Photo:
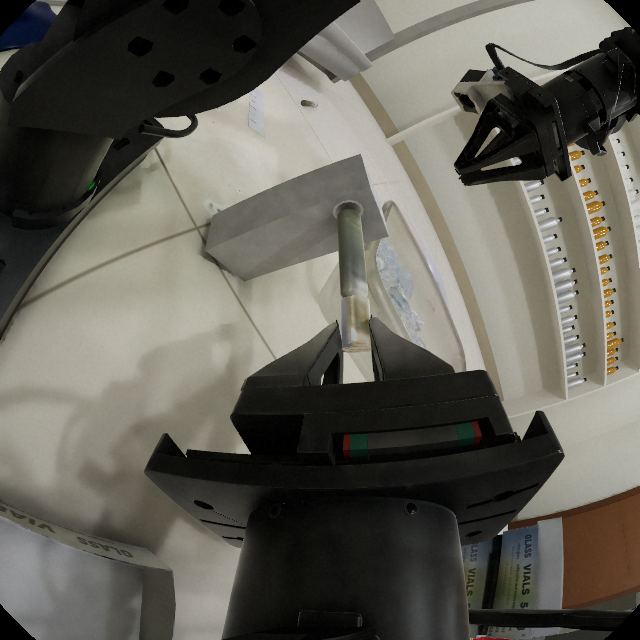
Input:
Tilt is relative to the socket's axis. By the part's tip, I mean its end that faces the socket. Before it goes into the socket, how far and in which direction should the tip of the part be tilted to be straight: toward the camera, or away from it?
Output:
6° away from the camera
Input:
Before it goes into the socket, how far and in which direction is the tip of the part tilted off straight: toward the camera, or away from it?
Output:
6° toward the camera
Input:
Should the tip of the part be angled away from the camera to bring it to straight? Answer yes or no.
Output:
yes
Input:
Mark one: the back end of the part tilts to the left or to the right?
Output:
left
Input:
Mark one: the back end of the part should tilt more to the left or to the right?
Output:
right
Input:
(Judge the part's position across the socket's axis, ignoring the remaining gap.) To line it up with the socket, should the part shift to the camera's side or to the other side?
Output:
the camera's side
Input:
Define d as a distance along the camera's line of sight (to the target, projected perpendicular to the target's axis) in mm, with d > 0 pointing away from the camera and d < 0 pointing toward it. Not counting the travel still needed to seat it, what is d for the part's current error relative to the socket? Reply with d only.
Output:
2
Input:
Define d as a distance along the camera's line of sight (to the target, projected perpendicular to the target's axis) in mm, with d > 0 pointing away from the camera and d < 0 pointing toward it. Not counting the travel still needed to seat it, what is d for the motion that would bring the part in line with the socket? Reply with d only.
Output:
-2
